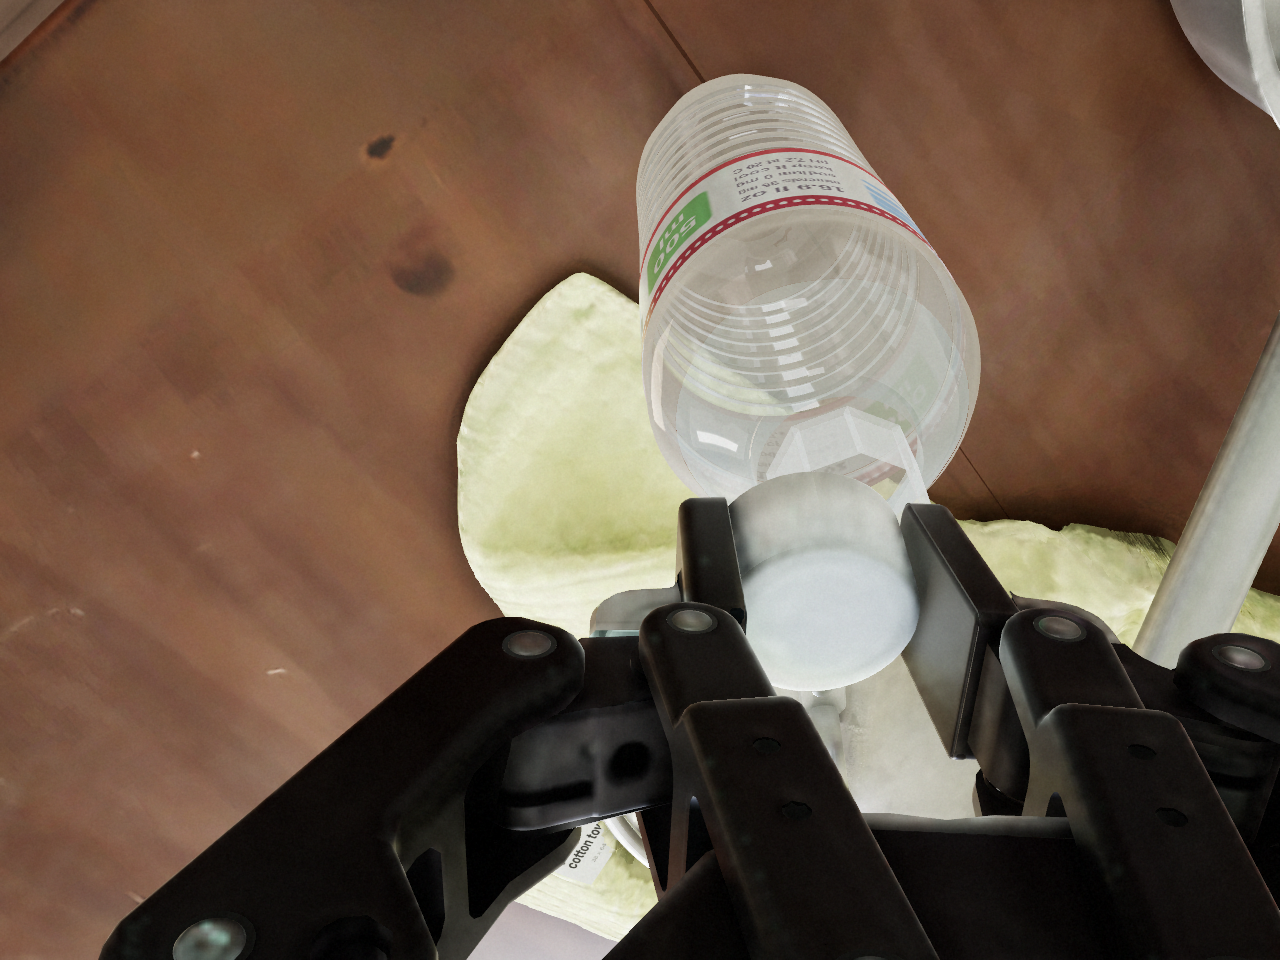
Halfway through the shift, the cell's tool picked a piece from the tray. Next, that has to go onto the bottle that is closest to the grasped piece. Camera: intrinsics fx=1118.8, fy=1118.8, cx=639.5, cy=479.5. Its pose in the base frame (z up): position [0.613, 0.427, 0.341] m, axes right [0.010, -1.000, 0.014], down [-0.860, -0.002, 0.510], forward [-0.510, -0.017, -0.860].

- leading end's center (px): [803, 549]
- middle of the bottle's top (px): [855, 513]
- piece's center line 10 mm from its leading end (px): [812, 592]
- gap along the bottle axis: 3.9 mm
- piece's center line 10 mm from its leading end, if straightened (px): [813, 587]
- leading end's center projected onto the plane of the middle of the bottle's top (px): [800, 535]
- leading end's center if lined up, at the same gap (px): [859, 527]

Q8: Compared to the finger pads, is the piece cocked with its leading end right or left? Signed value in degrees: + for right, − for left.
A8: 0

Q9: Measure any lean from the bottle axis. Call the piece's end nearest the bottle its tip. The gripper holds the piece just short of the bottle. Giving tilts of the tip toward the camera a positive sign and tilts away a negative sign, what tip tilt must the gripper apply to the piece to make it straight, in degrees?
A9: -5°

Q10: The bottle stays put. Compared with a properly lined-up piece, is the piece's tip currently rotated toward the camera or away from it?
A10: The tip is rotated 5° toward the camera.

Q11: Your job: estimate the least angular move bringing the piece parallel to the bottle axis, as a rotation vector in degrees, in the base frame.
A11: [0, 5, 0]

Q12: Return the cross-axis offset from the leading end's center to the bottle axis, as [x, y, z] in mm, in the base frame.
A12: [4.1, -8.3, 0.0]

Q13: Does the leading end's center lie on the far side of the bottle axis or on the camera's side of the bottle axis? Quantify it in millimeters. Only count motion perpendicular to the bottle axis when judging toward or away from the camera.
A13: 1.2 mm to the far side

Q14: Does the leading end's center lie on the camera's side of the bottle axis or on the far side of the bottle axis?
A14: far side

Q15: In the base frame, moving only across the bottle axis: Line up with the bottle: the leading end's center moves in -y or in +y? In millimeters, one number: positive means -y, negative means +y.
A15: 8.3

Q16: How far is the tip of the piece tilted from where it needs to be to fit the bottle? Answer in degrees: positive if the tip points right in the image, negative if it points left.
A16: +2°

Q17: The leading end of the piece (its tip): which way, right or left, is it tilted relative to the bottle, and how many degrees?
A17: Right, 2°
